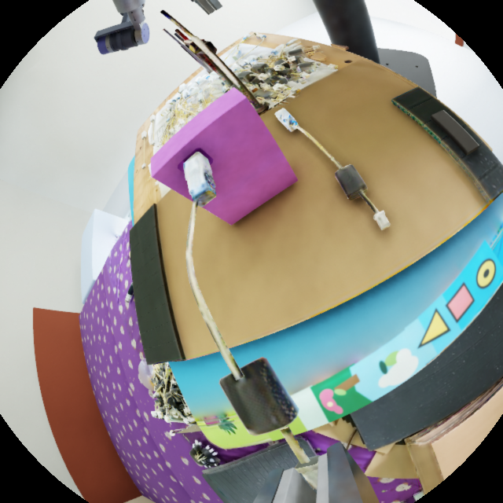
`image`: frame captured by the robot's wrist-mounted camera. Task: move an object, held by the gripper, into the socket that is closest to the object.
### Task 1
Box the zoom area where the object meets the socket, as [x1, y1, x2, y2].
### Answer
[130, 100, 250, 220]
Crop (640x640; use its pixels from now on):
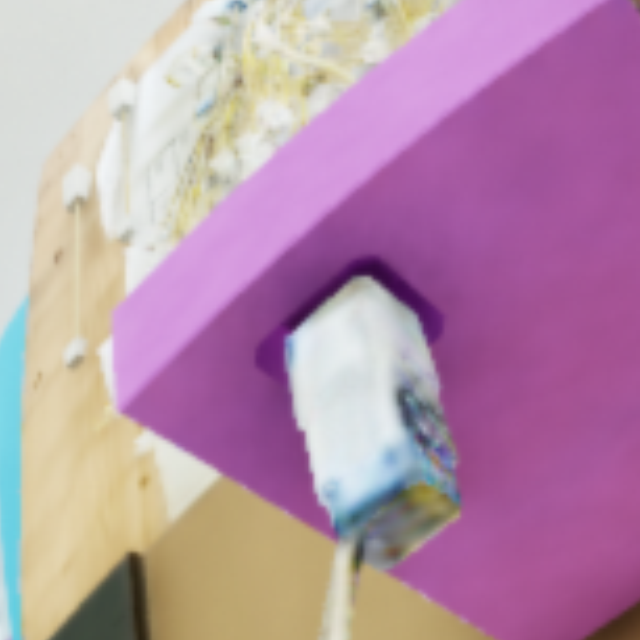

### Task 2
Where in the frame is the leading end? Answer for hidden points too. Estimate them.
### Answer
(348, 328)

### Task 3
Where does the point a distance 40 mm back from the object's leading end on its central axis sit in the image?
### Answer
(436, 614)

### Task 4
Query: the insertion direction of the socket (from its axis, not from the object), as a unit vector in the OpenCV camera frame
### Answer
[-0.36, -0.83, 0.43]

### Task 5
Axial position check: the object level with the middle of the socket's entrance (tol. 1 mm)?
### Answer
No

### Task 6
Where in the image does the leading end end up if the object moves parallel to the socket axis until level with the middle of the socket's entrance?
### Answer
(339, 298)

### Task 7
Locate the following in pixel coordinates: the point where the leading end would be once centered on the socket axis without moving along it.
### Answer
(360, 370)

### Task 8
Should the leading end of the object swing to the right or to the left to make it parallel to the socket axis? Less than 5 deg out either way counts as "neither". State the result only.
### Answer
neither

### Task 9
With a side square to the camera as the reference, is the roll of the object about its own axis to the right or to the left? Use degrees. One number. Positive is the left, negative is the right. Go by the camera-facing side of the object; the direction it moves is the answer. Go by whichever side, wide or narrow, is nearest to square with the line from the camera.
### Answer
30

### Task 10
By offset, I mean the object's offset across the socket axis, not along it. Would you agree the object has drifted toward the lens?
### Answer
Yes

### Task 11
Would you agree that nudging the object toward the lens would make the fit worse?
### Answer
Yes
